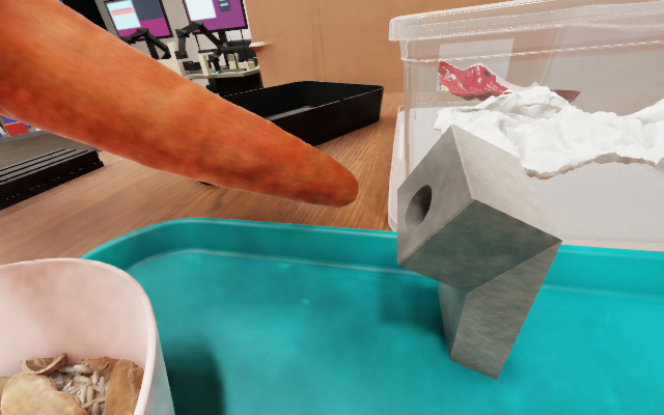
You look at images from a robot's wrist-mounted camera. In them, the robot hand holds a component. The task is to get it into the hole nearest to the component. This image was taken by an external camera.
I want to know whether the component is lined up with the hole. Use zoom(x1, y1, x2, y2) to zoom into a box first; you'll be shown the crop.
zoom(240, 10, 530, 300)
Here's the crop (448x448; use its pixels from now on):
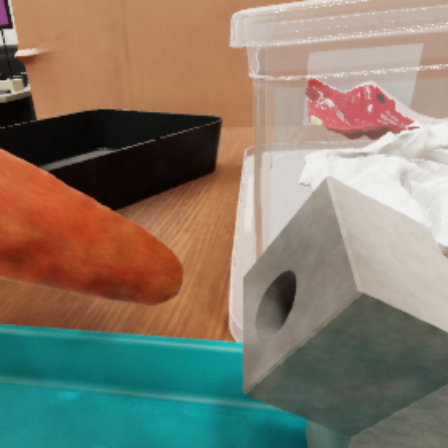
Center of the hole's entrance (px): (275, 304)
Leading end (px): (181, 287)
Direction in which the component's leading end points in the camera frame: [0.90, 0.37, 0.23]
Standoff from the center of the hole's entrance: 18.9 mm
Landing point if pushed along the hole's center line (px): (279, 330)
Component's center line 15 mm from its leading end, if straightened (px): (98, 250)
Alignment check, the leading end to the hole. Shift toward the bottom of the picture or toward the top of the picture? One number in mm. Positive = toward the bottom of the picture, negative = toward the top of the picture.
-3.9
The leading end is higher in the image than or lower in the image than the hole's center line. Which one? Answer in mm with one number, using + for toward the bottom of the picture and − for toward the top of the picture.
3.9
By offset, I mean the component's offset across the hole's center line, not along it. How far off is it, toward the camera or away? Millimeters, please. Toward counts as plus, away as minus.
+5.7 mm
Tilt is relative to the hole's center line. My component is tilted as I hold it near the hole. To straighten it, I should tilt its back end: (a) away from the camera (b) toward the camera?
a
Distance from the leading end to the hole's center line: 6.9 mm
